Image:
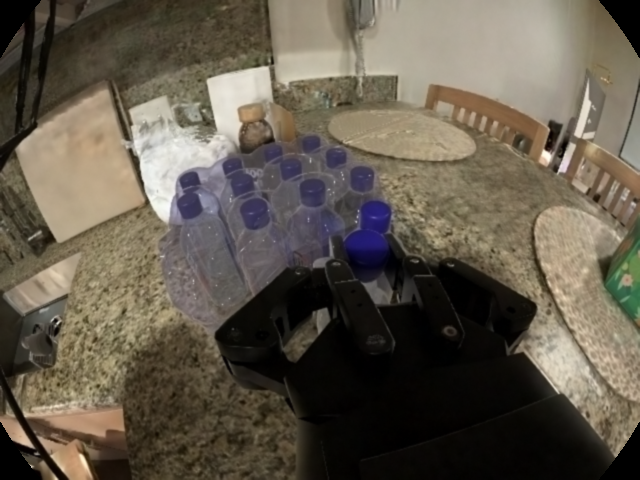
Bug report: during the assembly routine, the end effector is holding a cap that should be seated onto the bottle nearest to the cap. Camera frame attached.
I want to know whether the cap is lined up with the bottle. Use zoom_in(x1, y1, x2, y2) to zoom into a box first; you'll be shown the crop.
zoom_in(310, 200, 410, 300)
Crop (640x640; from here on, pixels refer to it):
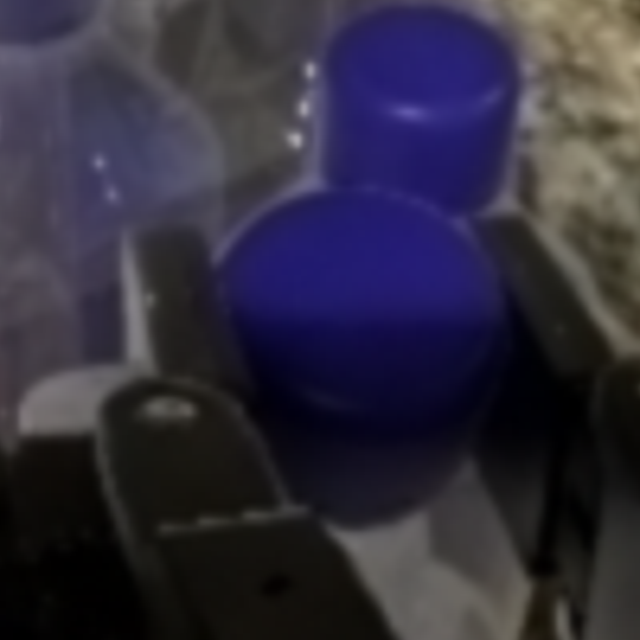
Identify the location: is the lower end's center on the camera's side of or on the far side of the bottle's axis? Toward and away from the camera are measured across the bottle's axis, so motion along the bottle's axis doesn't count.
far side
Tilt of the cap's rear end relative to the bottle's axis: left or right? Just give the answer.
right
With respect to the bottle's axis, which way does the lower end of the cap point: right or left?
left
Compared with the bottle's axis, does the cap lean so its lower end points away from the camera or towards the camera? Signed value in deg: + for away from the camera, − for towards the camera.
9.0
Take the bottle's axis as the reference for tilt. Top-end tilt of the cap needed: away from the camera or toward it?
The top end needs tilting 9.0° away from the camera.
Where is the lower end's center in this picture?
(336,407)
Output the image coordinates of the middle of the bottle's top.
(323,511)
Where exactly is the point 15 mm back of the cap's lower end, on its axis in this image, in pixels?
(358,324)
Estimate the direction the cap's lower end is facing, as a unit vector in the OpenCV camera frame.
[0.00, 0.61, 0.80]
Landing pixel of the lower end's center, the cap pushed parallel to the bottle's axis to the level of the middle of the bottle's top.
(328,473)
